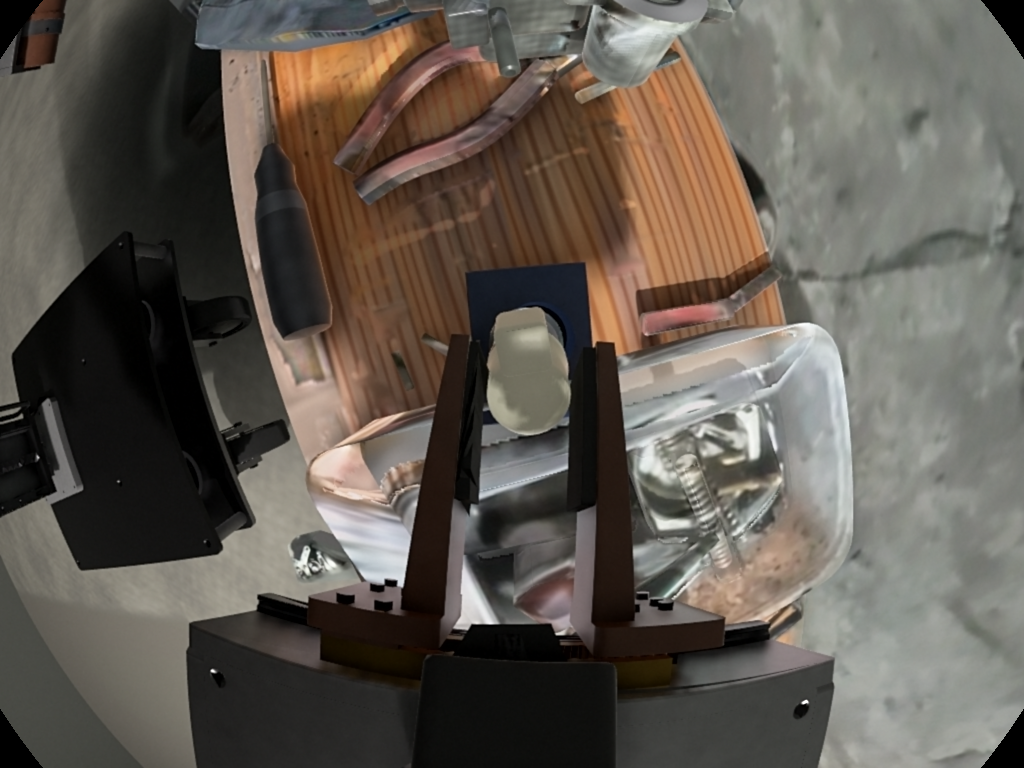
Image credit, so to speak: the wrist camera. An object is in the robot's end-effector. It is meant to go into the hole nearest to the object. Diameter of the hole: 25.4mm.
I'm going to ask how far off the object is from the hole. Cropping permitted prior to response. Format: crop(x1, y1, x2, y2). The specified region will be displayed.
crop(430, 230, 620, 420)
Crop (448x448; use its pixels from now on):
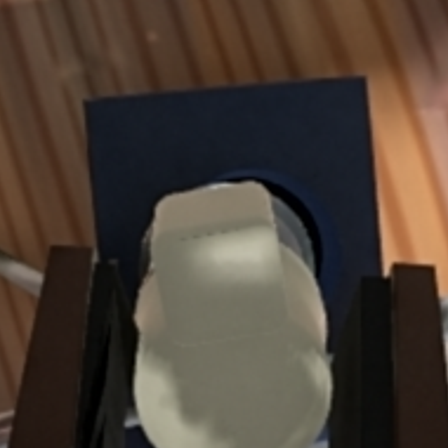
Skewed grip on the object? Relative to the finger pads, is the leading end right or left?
left
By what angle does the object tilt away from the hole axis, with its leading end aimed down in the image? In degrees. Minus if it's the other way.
-18.9
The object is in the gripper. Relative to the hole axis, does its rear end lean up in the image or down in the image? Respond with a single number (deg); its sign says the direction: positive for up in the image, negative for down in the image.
-18.9
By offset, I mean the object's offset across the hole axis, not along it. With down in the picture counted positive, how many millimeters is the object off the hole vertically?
1 mm
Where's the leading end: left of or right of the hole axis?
left
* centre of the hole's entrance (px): x=253, y=257
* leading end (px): x=226, y=266
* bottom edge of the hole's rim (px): x=253, y=345
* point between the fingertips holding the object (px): x=238, y=316
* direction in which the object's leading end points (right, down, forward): [0.01, -0.45, 0.89]
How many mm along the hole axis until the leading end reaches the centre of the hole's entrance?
Unclear when looking along the axis: probably 0 to 12 mm. A look from the side would help.
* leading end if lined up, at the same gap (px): x=255, y=258
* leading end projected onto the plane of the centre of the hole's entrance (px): x=225, y=265
